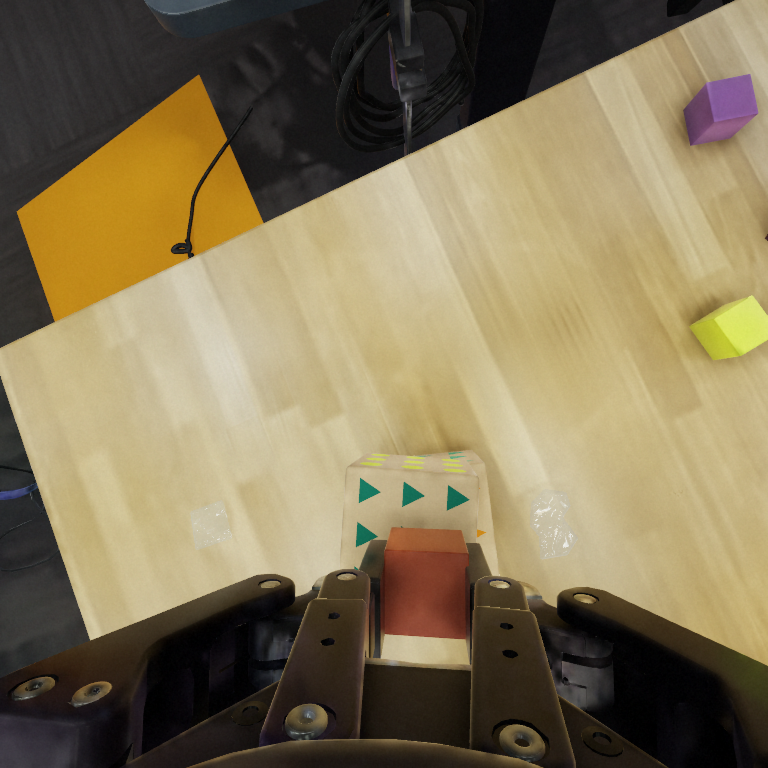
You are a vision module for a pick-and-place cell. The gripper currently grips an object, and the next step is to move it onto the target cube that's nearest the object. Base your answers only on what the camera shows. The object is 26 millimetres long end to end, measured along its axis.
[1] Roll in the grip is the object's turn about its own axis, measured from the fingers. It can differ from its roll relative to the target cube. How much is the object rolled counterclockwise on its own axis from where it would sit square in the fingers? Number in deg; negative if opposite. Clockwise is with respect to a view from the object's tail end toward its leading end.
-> 0

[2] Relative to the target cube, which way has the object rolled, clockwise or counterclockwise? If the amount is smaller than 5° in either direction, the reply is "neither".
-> neither

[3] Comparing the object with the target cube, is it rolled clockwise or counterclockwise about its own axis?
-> Counterclockwise

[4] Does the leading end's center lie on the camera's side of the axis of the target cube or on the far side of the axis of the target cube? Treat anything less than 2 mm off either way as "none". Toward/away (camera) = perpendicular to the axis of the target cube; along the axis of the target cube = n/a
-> Far side

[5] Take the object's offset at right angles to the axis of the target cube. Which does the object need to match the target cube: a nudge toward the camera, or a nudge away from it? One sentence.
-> It needs a nudge toward the camera.

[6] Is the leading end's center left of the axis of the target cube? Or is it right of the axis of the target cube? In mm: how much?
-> 7.6 mm right
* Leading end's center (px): (425, 563)
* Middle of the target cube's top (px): (407, 539)
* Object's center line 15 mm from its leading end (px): (425, 580)
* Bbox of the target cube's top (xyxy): [336, 466, 479, 616]
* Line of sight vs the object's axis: 19°
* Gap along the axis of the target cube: 16.6 mm
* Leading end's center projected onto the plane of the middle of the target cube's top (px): (426, 548)
